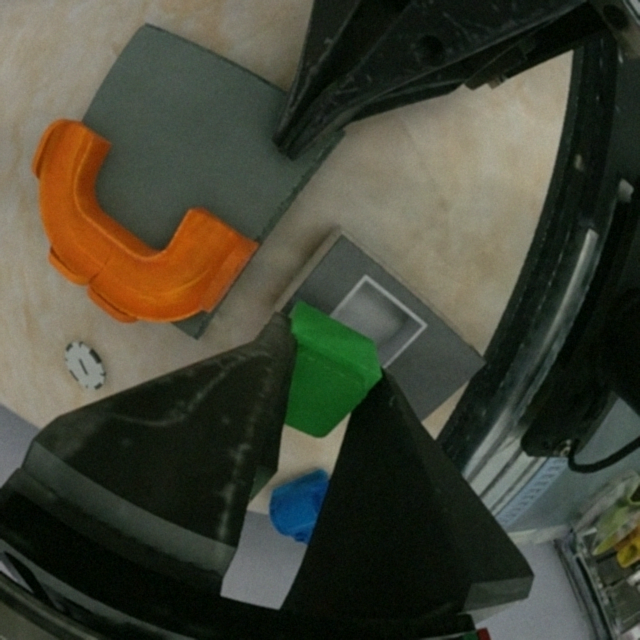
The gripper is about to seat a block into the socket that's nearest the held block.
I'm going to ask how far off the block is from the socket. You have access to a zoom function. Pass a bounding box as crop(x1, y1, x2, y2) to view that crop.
crop(180, 170, 530, 520)
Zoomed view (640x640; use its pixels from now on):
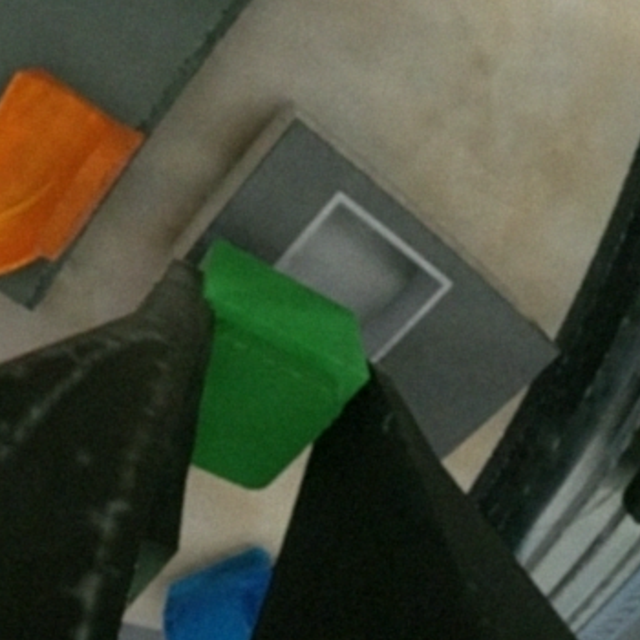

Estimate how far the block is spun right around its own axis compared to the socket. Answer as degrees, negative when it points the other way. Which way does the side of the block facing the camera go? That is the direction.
-6

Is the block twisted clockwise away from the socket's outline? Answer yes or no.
No

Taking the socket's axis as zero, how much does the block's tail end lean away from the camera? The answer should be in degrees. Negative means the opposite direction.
4

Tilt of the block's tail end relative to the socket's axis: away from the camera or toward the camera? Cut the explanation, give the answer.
away

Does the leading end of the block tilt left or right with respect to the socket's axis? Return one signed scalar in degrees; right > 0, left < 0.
1

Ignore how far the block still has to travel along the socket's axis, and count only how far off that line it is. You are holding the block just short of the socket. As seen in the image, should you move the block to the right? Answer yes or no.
Yes

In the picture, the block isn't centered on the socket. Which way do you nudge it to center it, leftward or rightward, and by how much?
Rightward, 21 mm

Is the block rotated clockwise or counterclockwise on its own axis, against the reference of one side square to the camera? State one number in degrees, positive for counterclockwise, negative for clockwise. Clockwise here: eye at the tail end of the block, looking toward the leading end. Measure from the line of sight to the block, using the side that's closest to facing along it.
-26
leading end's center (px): (243, 335)
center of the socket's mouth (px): (344, 298)
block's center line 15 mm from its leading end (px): (238, 385)
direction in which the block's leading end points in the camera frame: [0.04, -0.47, 0.88]
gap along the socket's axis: 16 mm
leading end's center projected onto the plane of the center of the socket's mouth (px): (247, 298)
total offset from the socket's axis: 21 mm
